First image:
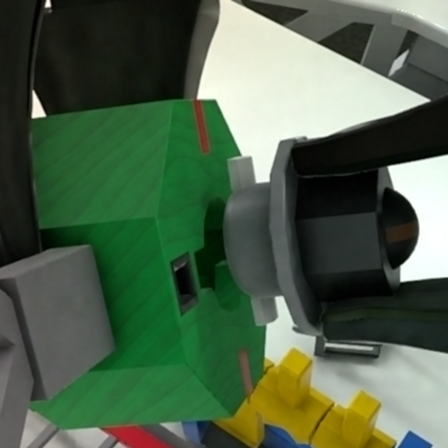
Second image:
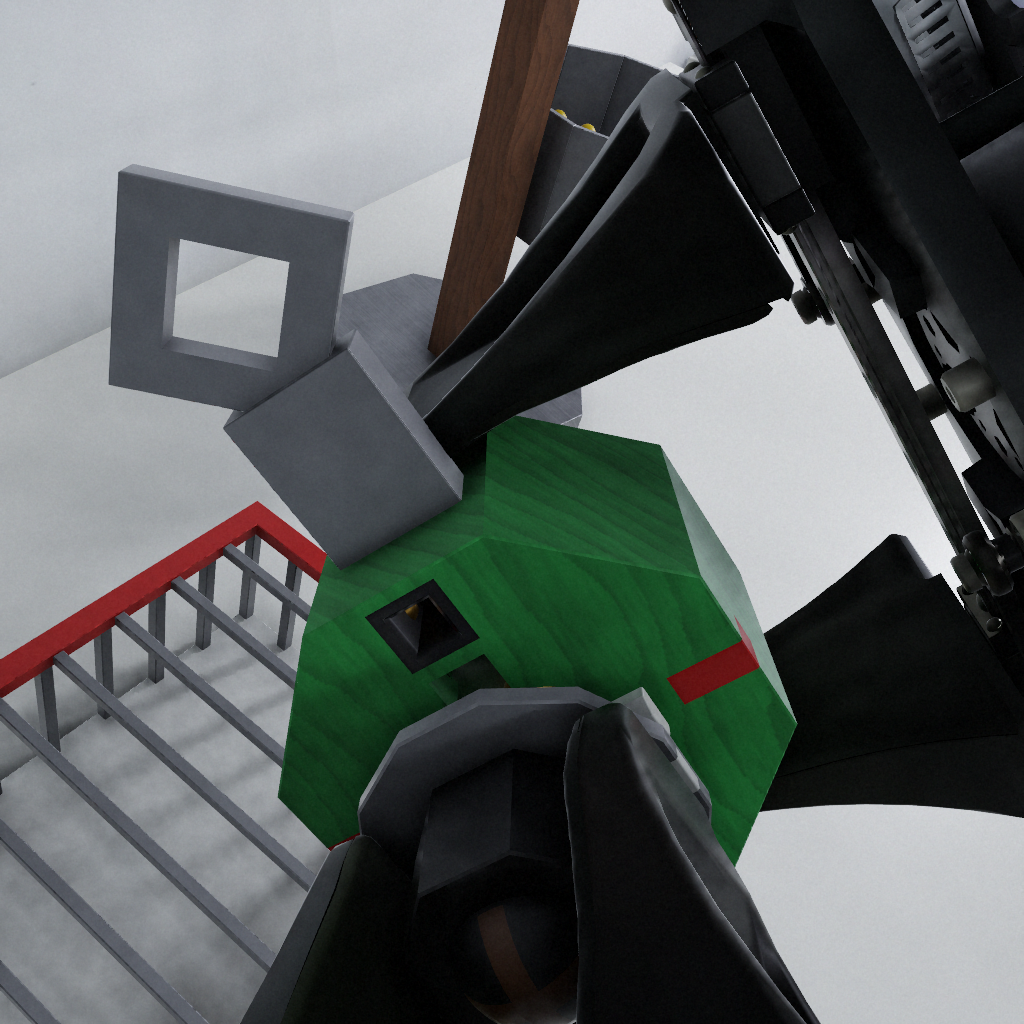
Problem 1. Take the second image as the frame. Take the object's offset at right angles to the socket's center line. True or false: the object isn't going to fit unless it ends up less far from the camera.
False

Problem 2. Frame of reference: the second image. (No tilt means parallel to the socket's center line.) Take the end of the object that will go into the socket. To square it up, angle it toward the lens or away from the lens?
Toward the lens

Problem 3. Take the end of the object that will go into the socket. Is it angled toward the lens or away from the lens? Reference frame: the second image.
Away from the lens

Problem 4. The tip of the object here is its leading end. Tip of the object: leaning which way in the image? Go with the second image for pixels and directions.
Right

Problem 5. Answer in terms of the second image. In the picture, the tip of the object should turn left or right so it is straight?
left

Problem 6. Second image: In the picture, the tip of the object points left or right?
right
